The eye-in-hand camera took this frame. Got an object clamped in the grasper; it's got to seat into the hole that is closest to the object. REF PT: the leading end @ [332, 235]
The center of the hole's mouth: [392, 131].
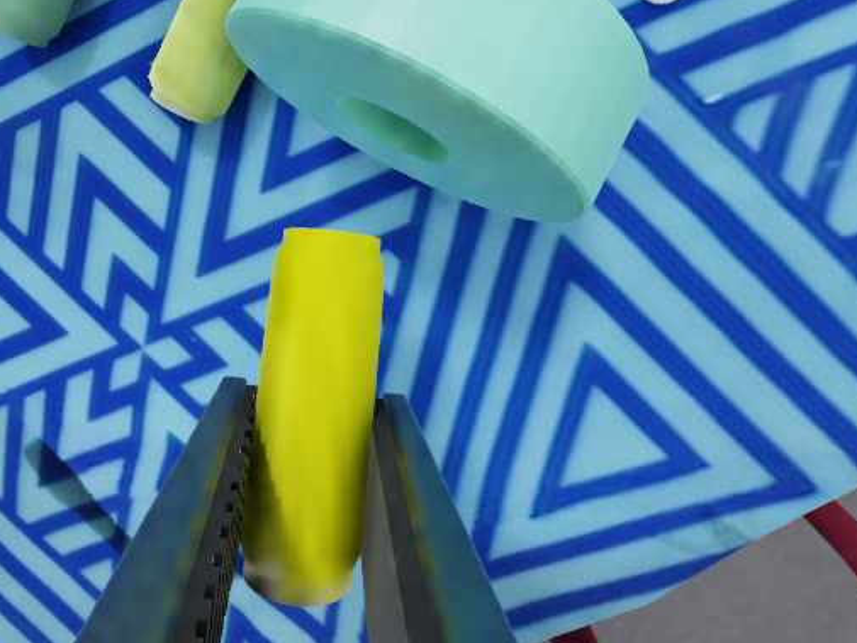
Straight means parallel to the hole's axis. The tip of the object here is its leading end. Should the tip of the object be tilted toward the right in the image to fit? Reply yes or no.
yes

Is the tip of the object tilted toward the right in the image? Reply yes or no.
no

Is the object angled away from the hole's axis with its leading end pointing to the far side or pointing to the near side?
Far side

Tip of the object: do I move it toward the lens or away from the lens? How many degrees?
Toward the lens, 5.3°

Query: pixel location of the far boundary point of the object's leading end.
[331, 239]

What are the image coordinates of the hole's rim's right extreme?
[449, 162]

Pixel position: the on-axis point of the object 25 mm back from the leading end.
[317, 374]

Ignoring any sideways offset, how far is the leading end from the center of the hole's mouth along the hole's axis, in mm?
23.5 mm

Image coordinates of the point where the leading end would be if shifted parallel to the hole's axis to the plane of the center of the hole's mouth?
[391, 127]

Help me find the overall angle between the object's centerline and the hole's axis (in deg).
23.5
